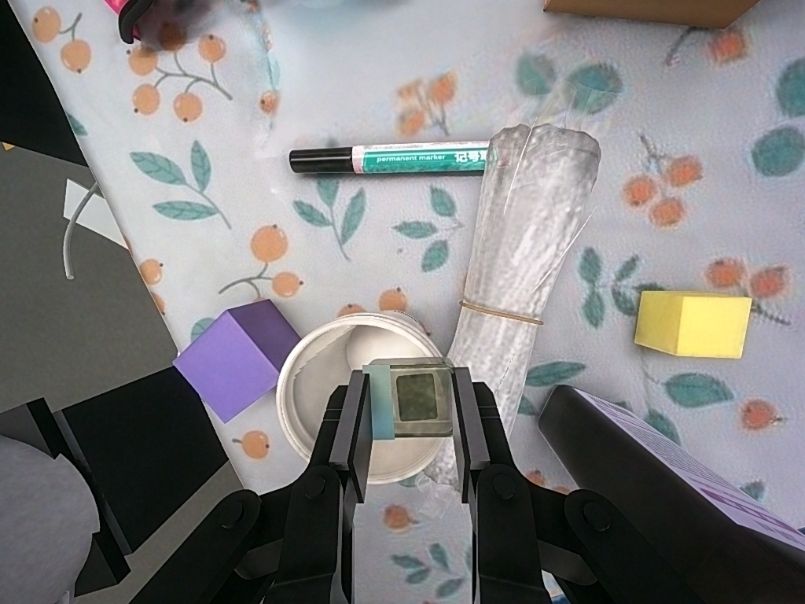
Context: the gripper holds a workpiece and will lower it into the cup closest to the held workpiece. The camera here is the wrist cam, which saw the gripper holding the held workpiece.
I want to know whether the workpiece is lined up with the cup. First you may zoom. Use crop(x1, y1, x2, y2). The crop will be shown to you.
crop(230, 174, 660, 604)
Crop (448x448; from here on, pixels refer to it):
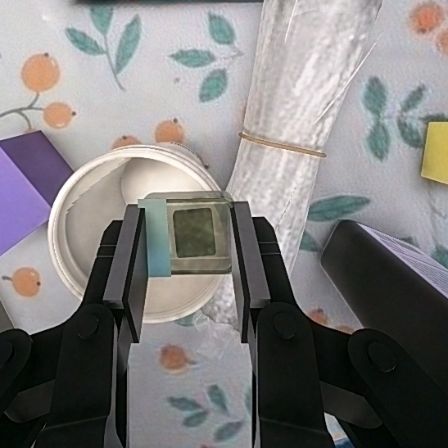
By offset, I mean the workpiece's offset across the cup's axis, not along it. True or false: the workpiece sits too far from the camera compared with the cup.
False
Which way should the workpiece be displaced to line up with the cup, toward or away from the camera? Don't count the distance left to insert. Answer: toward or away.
away
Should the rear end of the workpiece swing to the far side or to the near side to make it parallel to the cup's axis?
Far side
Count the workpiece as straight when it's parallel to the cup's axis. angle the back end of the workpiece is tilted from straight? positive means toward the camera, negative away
+4.9°
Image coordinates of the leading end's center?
(189, 224)
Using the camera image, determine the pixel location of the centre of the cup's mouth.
(138, 241)
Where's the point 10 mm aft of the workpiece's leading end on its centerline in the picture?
(188, 233)
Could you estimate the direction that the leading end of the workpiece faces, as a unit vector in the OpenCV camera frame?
[0.07, -0.03, 1.00]
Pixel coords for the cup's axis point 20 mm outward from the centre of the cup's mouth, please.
(126, 268)
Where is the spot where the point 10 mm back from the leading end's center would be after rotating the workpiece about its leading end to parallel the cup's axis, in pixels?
(188, 235)
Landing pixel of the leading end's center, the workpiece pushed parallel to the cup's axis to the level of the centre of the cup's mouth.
(190, 221)
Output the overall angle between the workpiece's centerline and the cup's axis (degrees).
5.0
